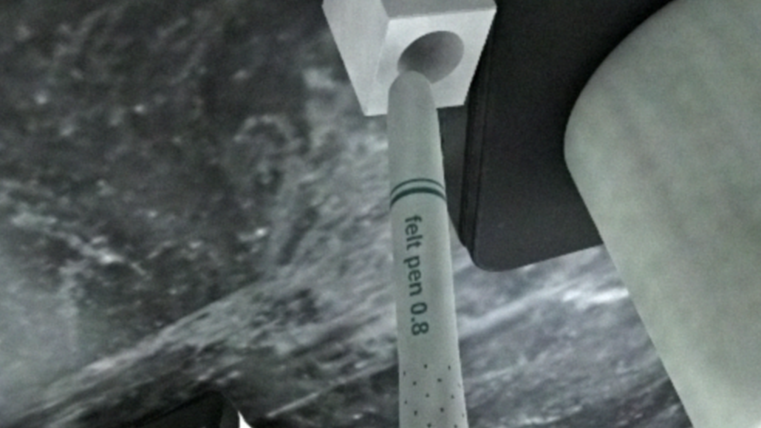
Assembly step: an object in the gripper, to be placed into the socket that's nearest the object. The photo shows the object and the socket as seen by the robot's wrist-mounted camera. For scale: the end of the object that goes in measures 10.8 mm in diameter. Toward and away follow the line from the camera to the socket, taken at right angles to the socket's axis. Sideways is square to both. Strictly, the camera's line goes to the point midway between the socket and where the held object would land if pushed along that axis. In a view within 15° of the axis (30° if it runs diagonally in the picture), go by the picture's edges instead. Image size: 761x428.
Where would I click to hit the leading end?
(409, 79)
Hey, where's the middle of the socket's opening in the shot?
(430, 59)
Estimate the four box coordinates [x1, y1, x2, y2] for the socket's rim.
[396, 30, 463, 86]
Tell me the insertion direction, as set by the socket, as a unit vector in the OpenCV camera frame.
[-0.23, -0.86, 0.46]
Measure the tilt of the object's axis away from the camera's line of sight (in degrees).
47
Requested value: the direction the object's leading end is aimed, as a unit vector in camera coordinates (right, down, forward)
[0.01, -0.91, 0.42]
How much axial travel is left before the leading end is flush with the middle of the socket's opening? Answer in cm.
0.5 cm
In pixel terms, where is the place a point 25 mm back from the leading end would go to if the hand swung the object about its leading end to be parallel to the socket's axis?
(447, 168)
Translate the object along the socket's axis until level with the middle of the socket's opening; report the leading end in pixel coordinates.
(401, 61)
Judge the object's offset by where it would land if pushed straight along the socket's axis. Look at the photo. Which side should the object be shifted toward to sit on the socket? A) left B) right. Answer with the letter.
B
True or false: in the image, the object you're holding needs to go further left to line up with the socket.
False
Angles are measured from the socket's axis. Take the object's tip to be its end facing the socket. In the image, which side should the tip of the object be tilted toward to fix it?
Left
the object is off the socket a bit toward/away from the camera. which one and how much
toward, 3 mm
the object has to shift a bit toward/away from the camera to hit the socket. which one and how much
away, 3 mm
